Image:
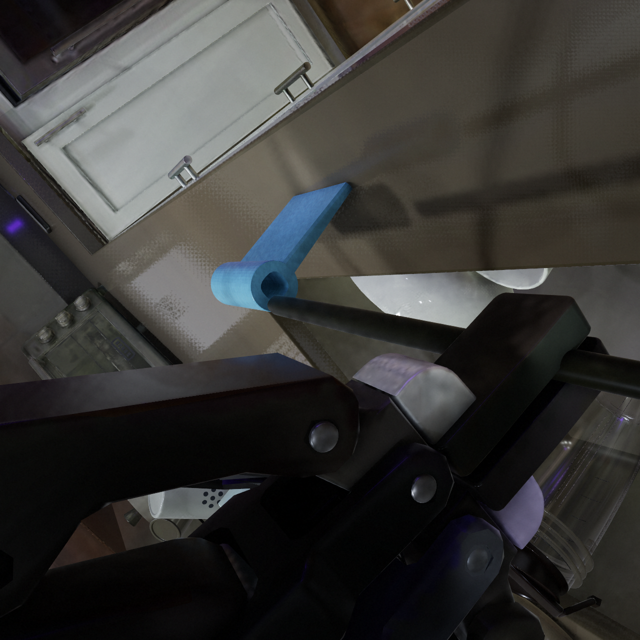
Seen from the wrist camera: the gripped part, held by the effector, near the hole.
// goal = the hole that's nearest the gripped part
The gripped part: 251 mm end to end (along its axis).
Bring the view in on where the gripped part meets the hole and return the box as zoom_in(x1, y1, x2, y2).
zoom_in(220, 250, 320, 350)
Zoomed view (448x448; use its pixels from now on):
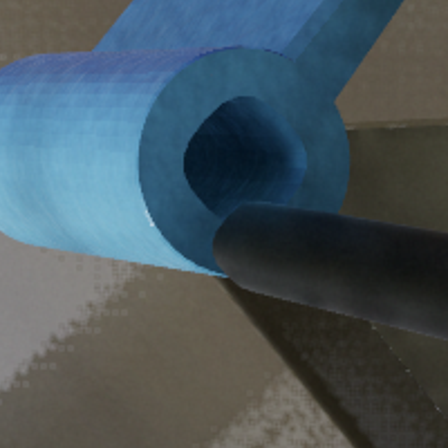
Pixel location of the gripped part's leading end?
(250, 245)
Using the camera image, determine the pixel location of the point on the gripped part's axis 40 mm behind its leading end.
(406, 277)
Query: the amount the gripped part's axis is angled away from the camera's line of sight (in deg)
19 degrees
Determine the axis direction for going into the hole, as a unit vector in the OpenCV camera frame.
[-0.44, -0.07, 0.89]
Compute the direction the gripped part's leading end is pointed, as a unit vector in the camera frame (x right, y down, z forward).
[-0.39, -0.09, 0.92]
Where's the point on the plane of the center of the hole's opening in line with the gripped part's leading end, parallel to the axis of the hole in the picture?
(216, 240)
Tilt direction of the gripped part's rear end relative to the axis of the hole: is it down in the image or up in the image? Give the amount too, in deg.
down, 1 degree
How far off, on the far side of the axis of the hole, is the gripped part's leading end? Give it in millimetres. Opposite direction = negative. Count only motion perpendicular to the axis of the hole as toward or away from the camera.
-2.3
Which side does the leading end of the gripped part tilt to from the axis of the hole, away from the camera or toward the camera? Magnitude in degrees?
away, 3 degrees
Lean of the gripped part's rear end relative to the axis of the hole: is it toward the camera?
yes
